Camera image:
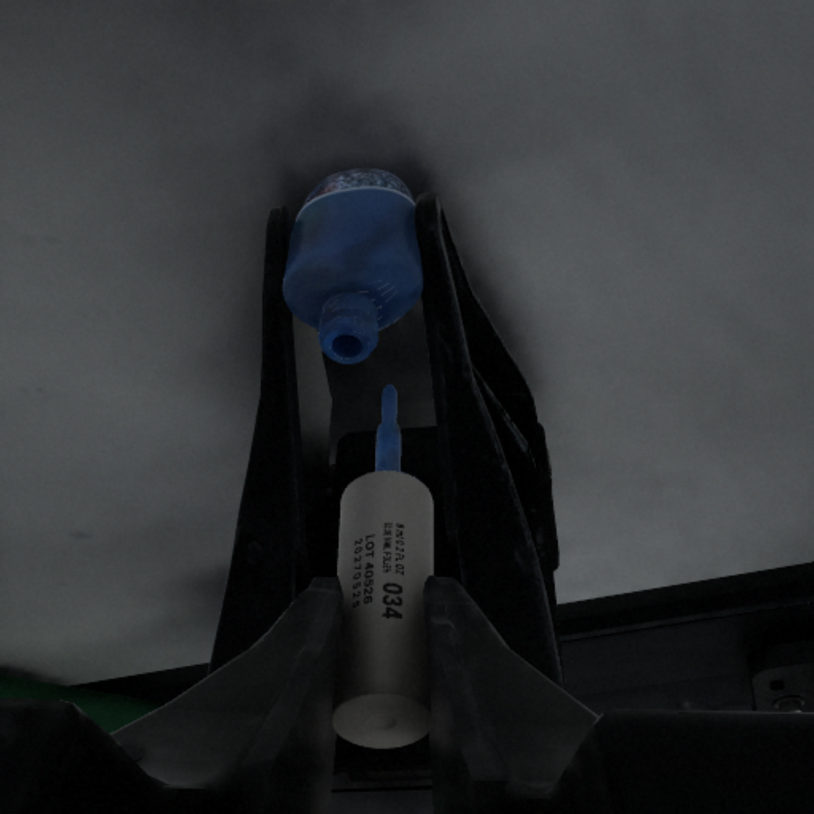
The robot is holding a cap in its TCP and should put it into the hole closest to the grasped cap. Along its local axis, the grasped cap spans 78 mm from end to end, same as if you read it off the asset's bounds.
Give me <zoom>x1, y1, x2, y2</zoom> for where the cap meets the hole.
<zoom>310, 270, 540, 500</zoom>
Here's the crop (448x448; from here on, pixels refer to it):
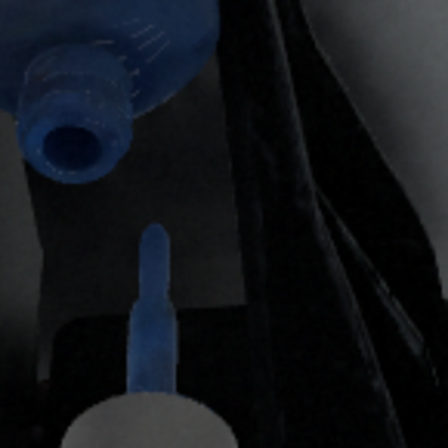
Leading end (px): (155, 227)
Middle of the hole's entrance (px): (71, 148)
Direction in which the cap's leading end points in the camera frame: [0.00, -0.63, 0.77]
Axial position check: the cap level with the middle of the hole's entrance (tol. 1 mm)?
No
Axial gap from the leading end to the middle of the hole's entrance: 5.8 mm
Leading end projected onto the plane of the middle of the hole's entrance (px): (156, 190)
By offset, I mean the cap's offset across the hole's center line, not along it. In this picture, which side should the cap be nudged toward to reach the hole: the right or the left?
It should be nudged toward the left.
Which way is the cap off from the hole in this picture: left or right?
right
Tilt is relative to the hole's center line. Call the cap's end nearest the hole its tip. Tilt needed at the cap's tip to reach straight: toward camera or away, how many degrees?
Toward, 8°
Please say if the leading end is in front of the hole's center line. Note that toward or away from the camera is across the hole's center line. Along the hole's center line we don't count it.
No
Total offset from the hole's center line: 10.9 mm
